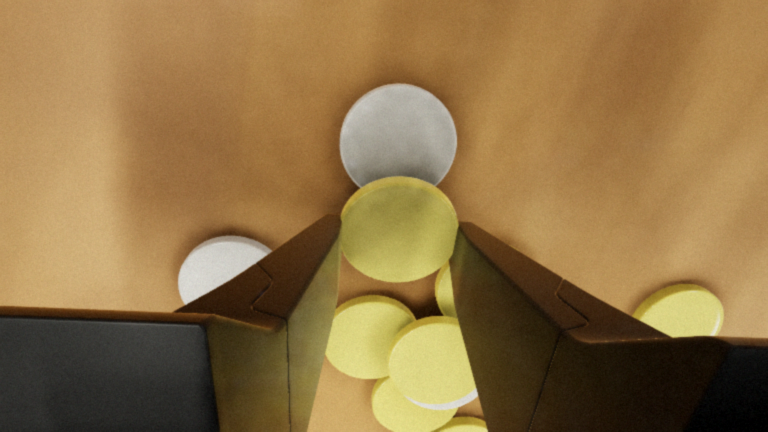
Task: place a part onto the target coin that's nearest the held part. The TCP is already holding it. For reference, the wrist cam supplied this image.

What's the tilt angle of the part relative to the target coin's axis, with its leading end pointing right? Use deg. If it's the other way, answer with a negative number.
6.2
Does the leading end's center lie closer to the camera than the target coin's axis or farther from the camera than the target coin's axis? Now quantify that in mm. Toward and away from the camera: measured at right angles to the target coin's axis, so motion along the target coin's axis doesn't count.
farther, 17.1 mm
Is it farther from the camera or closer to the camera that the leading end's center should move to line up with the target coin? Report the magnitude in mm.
closer, 17.1 mm
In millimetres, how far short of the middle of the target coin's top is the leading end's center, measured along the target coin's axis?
7.4 mm
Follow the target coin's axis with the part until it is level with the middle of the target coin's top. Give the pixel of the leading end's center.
(394, 215)
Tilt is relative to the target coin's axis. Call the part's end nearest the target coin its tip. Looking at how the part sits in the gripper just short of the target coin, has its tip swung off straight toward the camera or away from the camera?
Its tip has swung 6.9° toward the camera.
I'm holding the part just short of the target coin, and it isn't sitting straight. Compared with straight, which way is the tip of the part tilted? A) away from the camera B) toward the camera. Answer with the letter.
B
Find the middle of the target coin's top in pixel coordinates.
(398, 146)
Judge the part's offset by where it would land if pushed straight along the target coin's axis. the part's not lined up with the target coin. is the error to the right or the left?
to the left
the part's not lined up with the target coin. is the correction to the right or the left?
to the right
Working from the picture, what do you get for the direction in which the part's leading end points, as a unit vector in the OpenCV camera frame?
[-0.01, -0.53, 0.85]
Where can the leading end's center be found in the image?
(398, 228)
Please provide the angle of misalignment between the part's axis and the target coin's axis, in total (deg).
9.3°
